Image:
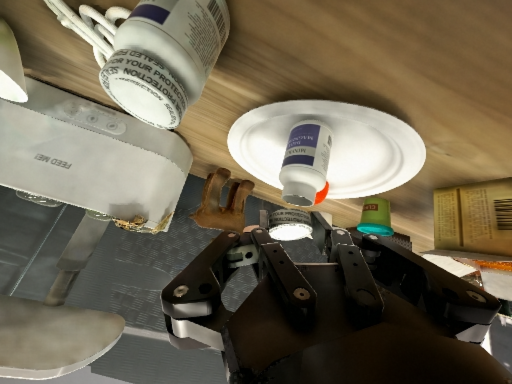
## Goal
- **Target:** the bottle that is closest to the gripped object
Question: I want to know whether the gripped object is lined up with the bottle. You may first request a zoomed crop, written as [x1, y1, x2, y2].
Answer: [220, 160, 320, 260]
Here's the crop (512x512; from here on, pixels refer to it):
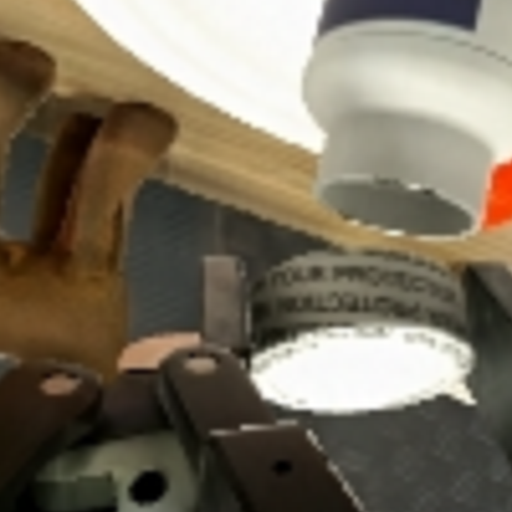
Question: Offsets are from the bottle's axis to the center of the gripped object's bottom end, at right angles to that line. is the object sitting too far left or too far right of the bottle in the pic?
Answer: too far left
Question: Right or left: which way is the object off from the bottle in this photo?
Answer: It's off to the left.
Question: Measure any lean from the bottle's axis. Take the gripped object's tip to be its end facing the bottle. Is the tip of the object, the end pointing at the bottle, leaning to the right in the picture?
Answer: No
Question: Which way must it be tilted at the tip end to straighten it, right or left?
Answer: right
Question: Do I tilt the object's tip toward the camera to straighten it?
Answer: Yes.
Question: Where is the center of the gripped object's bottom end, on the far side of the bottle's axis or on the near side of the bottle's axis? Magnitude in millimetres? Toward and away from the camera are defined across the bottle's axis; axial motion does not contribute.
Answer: Can't tell exactly from this view: somewhere between 11.0 mm to the near side and 3.0 mm to the far side. A closer look or another angle would help.
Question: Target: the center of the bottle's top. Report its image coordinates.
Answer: (395, 210)
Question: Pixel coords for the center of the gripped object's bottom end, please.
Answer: (348, 295)
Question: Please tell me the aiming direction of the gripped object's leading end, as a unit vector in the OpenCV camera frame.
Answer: [-0.01, -0.83, 0.56]
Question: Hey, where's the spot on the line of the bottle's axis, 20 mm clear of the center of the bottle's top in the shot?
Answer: (373, 311)
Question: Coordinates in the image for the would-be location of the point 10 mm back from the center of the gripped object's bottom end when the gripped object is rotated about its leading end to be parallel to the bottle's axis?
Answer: (336, 348)
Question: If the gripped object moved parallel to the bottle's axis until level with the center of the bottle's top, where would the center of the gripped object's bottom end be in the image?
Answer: (369, 199)
